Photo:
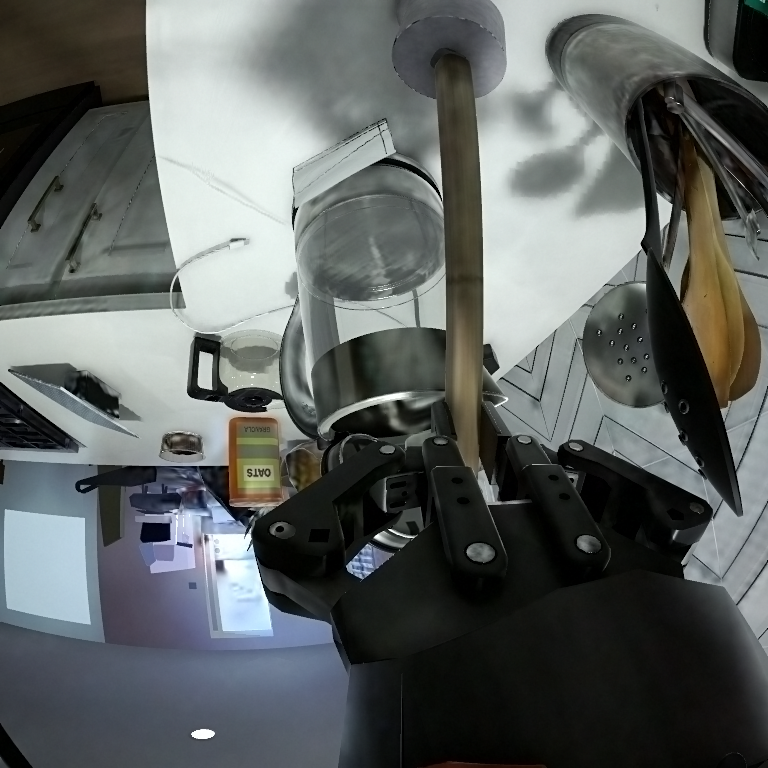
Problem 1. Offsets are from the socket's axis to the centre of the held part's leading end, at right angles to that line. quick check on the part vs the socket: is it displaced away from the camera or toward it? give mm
toward the camera, 2.4 mm
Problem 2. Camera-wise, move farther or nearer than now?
Farther
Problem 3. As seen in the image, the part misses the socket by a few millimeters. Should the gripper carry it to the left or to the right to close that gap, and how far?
To the left, 2.1 mm
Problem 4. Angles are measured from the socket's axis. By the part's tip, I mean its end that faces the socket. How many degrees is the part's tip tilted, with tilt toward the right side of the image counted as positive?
-8°
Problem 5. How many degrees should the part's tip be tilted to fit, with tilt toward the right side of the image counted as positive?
8°
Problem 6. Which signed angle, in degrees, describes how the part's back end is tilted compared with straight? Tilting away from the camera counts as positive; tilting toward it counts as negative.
+8°
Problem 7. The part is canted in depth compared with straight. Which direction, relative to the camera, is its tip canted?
Toward the camera
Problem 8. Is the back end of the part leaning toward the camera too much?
No
